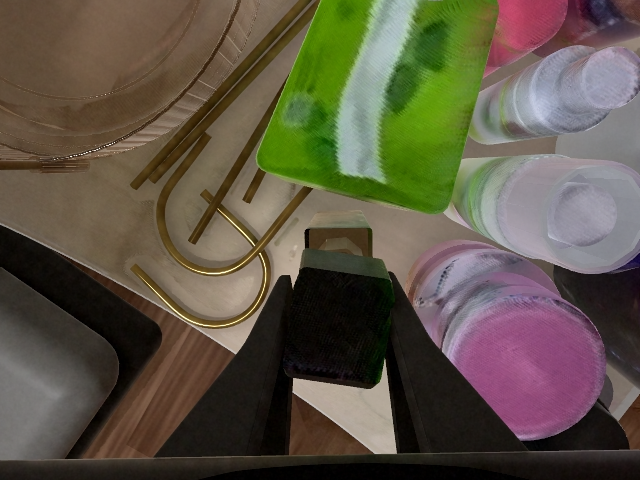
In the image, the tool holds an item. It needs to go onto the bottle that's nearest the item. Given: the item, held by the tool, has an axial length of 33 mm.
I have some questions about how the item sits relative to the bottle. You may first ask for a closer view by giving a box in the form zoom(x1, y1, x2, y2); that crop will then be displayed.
zoom(260, 200, 440, 380)
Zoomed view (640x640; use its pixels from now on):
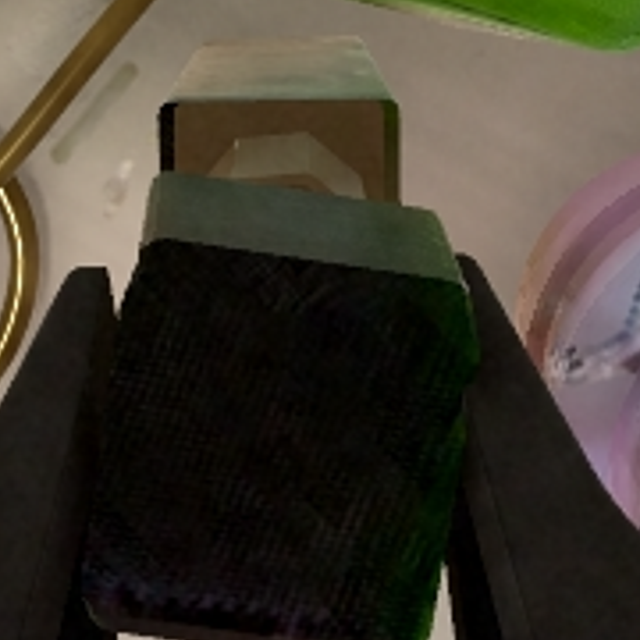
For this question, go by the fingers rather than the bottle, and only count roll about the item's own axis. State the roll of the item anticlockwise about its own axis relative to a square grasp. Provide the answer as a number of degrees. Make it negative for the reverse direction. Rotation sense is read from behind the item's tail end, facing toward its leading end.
-11
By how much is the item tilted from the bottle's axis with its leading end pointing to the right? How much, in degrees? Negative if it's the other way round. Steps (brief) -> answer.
Leading end at (273, 350)
30 mm back along its center line: (276, 456)
If it were straight, that would be at (269, 459)
The difference has a component of 7.0 px to the right
At about 13.07 px/mm, that's 7.0 / 13.07 = 0.5 mm
Its tail end leans asin(0.5 / 30) = 1° that way, so its leading end points to the left
Final answer: -1
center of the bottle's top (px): (278, 269)
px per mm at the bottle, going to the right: 8.8
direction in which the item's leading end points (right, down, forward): [0.03, -0.15, 0.99]
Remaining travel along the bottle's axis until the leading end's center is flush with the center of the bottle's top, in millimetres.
Unclear when looking along the axis: probably 18 to 38 mm. A look from the side would help.
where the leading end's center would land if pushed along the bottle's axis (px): (276, 266)
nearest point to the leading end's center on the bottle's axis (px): (275, 353)
